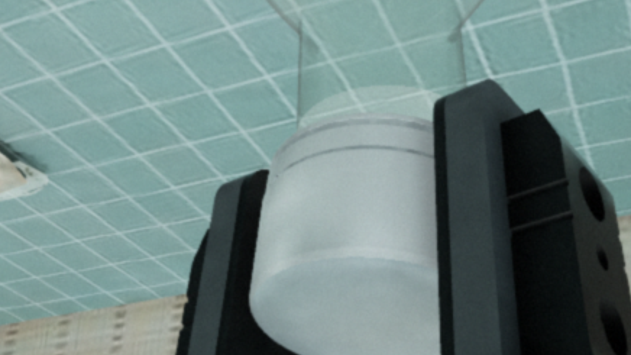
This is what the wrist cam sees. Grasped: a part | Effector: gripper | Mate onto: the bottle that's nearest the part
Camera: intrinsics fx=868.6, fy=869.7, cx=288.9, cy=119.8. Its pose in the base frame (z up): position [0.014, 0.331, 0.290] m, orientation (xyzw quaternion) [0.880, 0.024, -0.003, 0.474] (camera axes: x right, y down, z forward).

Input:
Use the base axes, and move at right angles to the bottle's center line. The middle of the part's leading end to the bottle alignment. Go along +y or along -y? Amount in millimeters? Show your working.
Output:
Move right ≈ 0.6 mm, along [0.99, 0.15, 0.00]
Move to the far side ≈ 5.7 mm, along [0.15, -0.99, 0.00]
y: 0.6 × 0.15 + 5.7 × -0.99 = -5.6 mm
Final answer: -y, 5.6 mm
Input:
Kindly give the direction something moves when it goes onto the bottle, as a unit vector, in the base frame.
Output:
[0.00, 0.00, -1.00]
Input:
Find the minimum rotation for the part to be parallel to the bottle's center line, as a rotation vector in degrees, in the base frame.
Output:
[6, 5, 0]
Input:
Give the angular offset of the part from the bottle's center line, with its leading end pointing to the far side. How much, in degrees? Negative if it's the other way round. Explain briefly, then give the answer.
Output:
If it were straight, the part would be seen about 61° from end-on
It's seen about 54° from end-on
Its back end leans 61 - 54 = 7° to the near side, so its leading end points to the far side
Final answer: +7
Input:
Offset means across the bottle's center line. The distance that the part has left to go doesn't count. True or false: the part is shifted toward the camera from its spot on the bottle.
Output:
True
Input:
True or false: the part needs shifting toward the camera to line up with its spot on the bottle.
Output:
False
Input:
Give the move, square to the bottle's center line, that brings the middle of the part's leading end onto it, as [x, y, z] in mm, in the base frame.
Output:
[1.5, -5.6, 0.0]
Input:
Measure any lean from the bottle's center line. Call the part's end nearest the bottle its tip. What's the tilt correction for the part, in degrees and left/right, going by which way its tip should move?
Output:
4° left
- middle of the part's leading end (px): (380, 183)
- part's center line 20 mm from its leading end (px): (372, 316)
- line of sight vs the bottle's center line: 58°
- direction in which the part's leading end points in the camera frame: [0.12, -0.77, 0.63]
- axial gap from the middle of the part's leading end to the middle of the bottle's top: 11.4 mm
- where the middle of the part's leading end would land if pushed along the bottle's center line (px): (378, 114)
